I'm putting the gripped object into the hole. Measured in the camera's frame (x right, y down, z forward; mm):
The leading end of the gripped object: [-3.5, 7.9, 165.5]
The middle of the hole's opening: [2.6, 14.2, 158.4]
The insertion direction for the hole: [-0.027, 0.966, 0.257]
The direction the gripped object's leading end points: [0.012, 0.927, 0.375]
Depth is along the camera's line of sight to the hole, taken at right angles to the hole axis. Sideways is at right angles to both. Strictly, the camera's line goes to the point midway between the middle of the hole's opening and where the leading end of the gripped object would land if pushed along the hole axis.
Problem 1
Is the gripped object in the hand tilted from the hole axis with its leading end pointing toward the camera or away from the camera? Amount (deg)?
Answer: Away, 7°
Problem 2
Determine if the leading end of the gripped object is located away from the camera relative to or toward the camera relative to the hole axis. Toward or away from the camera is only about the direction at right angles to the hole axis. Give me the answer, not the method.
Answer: Away
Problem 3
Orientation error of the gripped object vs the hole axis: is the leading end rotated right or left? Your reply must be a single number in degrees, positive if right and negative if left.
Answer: 2
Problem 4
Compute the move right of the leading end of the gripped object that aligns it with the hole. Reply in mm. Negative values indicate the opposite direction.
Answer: 6.3
